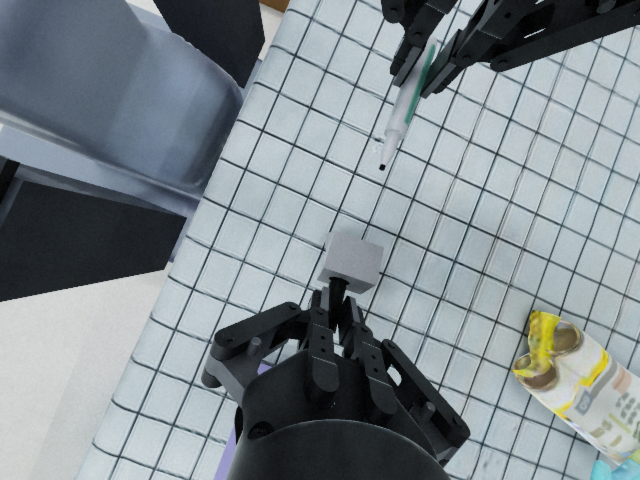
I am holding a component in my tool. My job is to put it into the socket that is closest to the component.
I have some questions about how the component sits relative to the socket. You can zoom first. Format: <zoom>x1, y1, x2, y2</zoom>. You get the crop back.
<zoom>290, 240, 390, 340</zoom>
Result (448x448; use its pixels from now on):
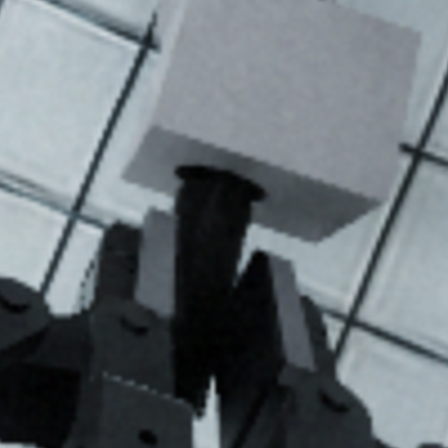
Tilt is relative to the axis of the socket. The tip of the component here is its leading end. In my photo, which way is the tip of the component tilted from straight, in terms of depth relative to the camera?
Away from the camera
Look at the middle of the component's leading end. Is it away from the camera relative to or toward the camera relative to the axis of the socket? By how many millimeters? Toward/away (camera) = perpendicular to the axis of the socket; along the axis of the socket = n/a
Hard to tell from this view: probably between 1.0 mm away and 14.0 mm away. A closer look or another angle would help.
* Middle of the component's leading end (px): (214, 201)
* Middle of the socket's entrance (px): (220, 183)
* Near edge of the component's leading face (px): (219, 182)
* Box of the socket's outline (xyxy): [174, 164, 267, 202]
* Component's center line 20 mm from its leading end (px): (190, 292)
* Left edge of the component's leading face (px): (176, 190)
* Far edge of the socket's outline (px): (217, 196)
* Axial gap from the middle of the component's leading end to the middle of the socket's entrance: 1.9 mm
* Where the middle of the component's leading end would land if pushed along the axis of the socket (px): (217, 192)
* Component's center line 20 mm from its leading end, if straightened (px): (188, 298)
